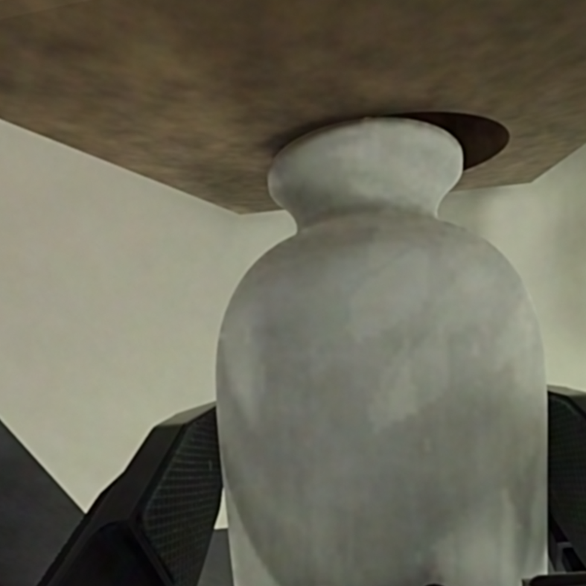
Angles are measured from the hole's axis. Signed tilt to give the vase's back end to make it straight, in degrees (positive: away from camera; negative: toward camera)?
+11.2°
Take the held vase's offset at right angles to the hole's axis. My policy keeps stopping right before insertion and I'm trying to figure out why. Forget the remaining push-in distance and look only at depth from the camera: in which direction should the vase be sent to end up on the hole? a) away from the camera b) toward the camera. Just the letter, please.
a
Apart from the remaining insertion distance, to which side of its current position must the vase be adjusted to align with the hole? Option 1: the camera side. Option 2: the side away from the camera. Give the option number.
2
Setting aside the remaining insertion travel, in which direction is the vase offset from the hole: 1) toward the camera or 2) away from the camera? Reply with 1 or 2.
1
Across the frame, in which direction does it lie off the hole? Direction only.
left
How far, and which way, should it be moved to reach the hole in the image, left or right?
6.0 mm right
